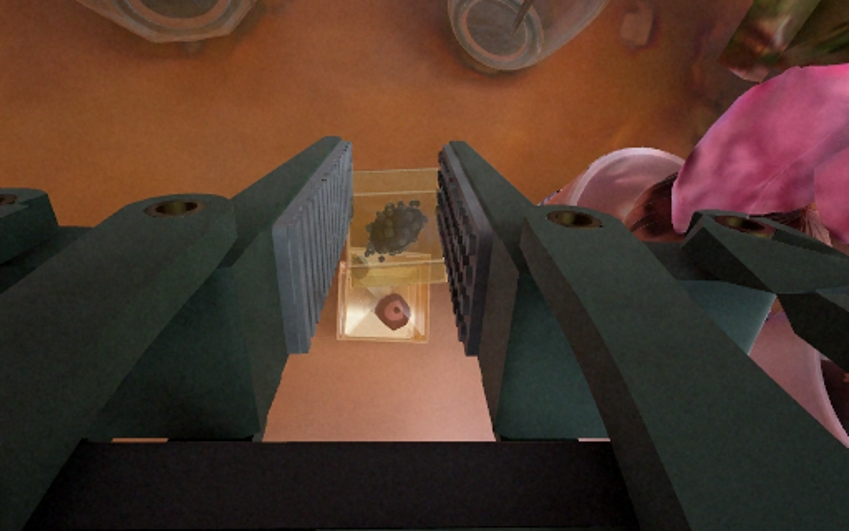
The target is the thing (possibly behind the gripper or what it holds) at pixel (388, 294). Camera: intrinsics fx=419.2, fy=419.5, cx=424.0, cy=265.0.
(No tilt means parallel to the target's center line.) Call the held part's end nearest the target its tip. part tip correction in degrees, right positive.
-11
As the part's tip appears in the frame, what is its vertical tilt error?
Tip tilted down
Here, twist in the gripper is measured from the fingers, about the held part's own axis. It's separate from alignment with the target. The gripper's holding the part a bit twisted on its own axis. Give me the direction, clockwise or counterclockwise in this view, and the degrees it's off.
Counterclockwise, 5°
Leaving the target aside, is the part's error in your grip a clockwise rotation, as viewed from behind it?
No
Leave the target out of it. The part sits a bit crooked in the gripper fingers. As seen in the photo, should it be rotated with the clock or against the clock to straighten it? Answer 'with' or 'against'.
with
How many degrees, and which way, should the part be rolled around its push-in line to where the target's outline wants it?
6° clockwise.
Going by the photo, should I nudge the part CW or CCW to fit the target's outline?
Nudge it 6° CW.
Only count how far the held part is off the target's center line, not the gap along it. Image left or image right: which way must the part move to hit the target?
Image right
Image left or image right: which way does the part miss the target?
Image left
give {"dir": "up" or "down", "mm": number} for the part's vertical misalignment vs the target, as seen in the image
{"dir": "up", "mm": 15.6}
